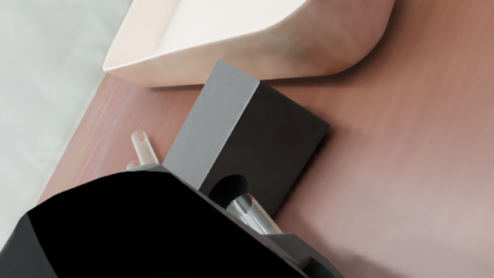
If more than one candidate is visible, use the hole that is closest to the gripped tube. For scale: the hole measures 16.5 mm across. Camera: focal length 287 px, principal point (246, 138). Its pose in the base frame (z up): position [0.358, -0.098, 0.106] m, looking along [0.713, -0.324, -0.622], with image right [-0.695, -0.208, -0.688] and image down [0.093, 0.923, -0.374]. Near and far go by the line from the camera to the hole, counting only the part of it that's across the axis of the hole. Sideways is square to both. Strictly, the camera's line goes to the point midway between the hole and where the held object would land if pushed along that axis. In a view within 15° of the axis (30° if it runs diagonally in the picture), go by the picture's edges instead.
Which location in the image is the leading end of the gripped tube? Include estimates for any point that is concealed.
(239, 206)
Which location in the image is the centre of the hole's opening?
(230, 194)
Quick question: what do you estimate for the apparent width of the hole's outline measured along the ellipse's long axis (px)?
48 px
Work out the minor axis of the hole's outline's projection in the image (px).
33 px
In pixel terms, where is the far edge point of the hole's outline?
(239, 207)
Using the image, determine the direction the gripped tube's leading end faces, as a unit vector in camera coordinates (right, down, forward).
[-0.53, -0.51, 0.67]
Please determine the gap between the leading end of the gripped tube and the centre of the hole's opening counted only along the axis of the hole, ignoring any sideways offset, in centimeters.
0.22 cm
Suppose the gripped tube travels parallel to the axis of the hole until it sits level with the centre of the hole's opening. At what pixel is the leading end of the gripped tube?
(236, 203)
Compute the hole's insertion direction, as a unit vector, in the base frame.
[0.84, -0.54, 0.00]
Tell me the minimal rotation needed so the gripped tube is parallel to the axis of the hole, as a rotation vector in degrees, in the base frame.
[4, 7, 3]
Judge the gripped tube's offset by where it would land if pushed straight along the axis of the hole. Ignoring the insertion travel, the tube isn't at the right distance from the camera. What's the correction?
Bring it closer to the camera.
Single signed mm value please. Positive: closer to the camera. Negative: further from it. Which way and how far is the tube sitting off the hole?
-5.5
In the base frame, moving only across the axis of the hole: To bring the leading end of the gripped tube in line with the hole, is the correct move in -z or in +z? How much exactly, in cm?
+z, 0.50 cm
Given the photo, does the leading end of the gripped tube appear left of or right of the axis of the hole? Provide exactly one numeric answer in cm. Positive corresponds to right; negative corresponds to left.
0.02
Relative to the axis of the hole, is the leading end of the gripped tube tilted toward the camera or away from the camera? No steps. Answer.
toward
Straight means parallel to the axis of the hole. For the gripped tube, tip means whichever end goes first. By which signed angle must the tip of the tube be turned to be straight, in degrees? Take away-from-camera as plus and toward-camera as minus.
+9°
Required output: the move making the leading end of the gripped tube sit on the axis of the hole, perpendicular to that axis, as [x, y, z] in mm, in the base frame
[-1.2, -1.8, 5.0]
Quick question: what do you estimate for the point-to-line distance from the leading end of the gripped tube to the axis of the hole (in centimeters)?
0.55 cm
